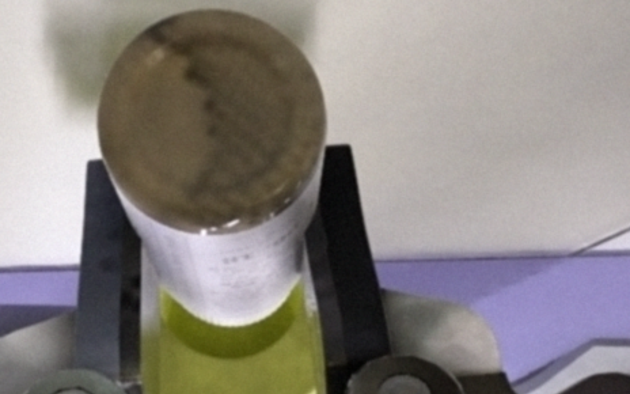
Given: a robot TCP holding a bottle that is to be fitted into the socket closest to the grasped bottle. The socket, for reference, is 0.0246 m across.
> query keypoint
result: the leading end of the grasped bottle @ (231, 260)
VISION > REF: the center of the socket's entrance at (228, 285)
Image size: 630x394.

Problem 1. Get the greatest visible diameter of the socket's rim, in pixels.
148
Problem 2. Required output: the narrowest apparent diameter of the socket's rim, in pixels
143
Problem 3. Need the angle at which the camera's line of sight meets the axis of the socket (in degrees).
16
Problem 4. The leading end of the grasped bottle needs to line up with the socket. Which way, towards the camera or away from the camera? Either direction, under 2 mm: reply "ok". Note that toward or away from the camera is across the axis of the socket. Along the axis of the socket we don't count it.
ok
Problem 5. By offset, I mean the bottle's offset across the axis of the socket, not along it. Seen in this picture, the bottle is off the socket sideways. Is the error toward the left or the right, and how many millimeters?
Toward the right, 1 mm
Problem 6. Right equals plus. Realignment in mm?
-1 mm
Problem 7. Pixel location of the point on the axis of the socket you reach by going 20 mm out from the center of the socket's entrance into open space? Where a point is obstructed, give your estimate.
(225, 249)
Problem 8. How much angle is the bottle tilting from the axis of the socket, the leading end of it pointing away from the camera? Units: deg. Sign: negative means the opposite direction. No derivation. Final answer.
5
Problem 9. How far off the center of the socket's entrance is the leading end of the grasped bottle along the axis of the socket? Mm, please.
15 mm
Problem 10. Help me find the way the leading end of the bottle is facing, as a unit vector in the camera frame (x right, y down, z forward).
[0.08, 0.28, 0.96]
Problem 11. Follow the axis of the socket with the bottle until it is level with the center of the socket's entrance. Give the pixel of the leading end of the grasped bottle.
(232, 286)
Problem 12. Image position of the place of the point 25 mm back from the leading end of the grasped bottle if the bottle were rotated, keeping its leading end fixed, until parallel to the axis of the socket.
(228, 207)
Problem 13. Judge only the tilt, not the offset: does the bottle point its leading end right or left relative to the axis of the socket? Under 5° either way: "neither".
neither
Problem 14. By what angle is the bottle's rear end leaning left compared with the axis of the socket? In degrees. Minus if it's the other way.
1
